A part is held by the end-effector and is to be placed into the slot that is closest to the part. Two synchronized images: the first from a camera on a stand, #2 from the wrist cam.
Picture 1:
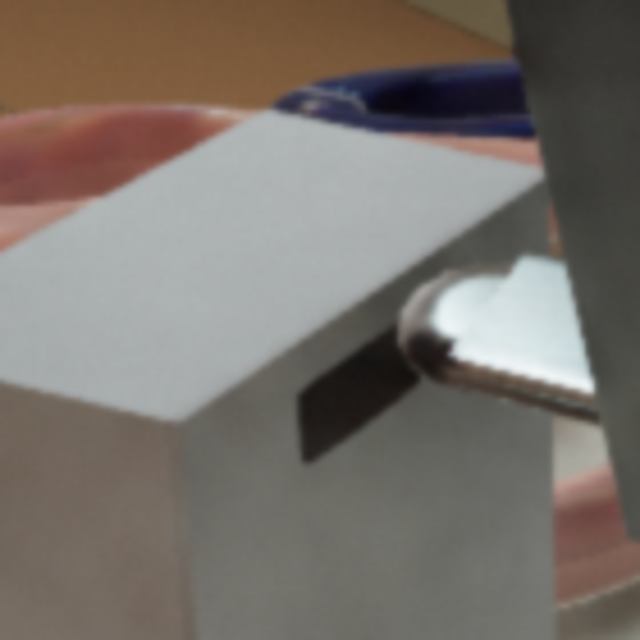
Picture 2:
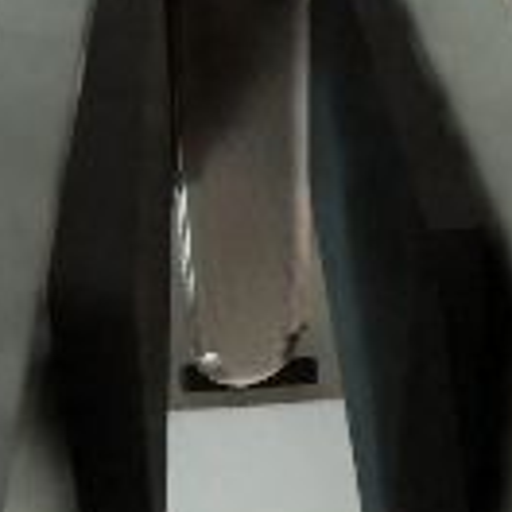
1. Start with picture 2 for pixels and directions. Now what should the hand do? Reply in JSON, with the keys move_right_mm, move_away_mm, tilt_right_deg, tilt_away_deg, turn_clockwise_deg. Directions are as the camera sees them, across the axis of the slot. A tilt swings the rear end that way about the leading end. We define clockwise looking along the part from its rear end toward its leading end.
{"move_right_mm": 0.0, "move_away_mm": 5.4, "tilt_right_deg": 1, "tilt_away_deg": -1, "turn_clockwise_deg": 17}

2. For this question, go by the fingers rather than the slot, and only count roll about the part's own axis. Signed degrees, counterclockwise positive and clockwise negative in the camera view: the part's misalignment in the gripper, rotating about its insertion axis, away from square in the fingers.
17.8°

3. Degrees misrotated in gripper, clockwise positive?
-17.8°

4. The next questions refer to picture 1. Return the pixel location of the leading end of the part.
[408, 302]

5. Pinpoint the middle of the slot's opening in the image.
[362, 387]

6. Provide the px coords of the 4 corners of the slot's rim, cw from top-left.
[296, 392], [420, 306], [423, 382], [301, 472]

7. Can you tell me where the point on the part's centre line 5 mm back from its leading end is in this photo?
[496, 322]

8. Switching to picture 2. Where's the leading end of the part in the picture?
[250, 383]

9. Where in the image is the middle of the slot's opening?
[250, 374]

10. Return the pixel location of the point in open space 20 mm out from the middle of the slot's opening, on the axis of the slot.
[242, 168]

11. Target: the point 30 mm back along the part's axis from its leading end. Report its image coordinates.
[230, 33]

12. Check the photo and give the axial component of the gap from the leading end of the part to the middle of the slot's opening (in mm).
2.8 mm

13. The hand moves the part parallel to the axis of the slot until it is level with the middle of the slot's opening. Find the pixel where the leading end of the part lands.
[251, 409]

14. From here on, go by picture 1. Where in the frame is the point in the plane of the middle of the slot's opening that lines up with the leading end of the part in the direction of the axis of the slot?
[360, 291]
